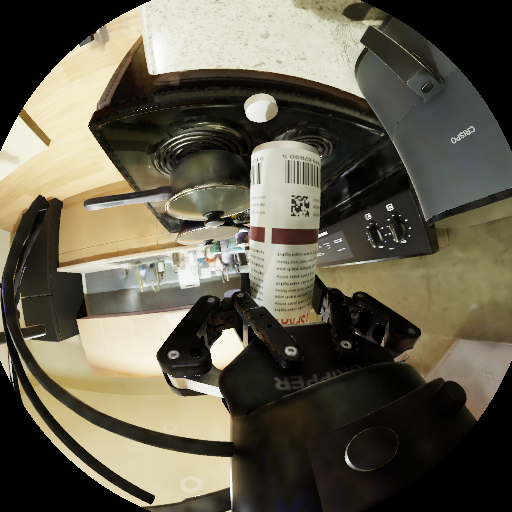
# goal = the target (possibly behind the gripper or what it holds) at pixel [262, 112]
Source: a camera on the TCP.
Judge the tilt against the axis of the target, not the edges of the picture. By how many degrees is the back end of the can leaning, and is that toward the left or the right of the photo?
14°, toward the left.
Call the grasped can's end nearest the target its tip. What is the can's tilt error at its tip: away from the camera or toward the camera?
The tip is off by 15° toward the camera.
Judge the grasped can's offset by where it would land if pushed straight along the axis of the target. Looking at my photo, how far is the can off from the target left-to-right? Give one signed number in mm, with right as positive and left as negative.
+8.8 mm
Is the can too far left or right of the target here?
right
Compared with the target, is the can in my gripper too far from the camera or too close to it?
It's too far from the camera.
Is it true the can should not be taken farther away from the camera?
Yes
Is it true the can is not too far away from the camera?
No
